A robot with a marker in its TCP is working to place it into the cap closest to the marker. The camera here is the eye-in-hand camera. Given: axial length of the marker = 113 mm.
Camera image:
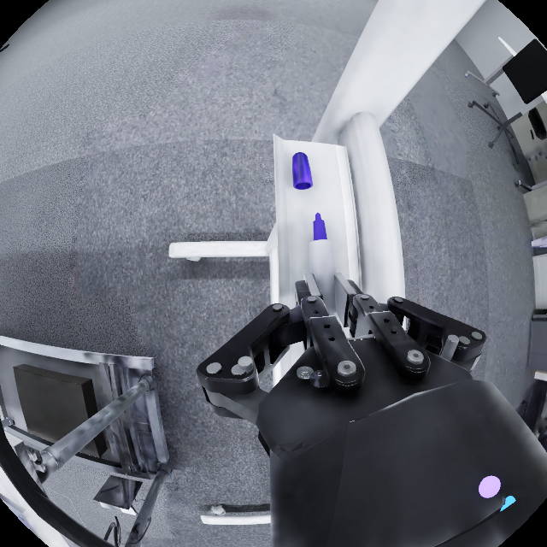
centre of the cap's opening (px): (303, 185)
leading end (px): (317, 211)
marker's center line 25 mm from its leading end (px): (321, 245)
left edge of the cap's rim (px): (295, 186)
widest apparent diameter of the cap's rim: 15 px
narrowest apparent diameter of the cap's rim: 7 px
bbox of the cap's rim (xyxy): [295, 182, 310, 189]
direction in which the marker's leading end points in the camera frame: [-0.06, -0.99, 0.08]
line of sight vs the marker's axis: 71.9 deg
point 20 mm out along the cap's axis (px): (305, 210)
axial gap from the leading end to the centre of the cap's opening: 23.3 mm
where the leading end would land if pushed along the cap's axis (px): (314, 183)
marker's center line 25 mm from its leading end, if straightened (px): (320, 245)

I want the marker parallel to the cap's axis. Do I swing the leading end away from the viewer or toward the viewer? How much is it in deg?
0.8 deg away

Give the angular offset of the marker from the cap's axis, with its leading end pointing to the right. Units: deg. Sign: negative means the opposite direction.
-0.2
